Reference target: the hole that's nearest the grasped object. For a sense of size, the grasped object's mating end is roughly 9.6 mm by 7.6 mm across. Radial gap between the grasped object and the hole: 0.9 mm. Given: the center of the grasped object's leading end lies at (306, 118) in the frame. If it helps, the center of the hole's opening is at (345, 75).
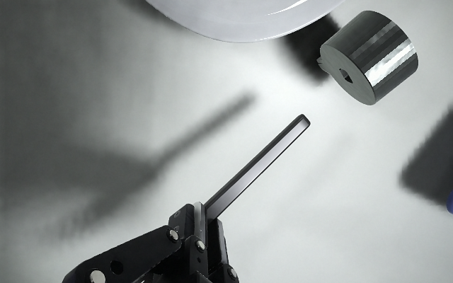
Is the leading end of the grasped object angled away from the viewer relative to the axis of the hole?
yes

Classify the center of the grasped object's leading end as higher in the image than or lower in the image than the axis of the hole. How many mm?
5.0 mm lower

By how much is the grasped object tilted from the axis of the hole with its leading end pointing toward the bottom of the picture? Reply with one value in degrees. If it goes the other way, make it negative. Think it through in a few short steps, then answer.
Leading end at (306, 118)
50 mm back along its center line: (250, 172)
If it were straight, that would be at (246, 166)
The difference has a component of 6.2 px toward the bottom of the picture
At about 1.55 px/mm, that's 6.2 / 1.55 = 4.0 mm
Its tail end leans asin(4.0 / 50) = 5° that way, so its leading end points toward the top of the picture
Answer: -5

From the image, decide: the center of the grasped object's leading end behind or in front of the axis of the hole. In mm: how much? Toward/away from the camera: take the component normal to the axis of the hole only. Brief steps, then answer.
Leading end at (306, 118), hole at (345, 75)
Gap along the axis ≈ 37.6 mm
Pushed straight in, it lands at (354, 79)
Its miss has a component of 3.9 px toward the viewer
Scale that way ≈ 0.51 px/mm
Offset = 3.9 / 0.51 = 7.6 mm
Answer: 7.6 mm in front
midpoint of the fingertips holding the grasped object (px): (197, 219)
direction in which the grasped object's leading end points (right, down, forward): [0.72, -0.69, 0.03]
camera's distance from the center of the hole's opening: 21.4 cm
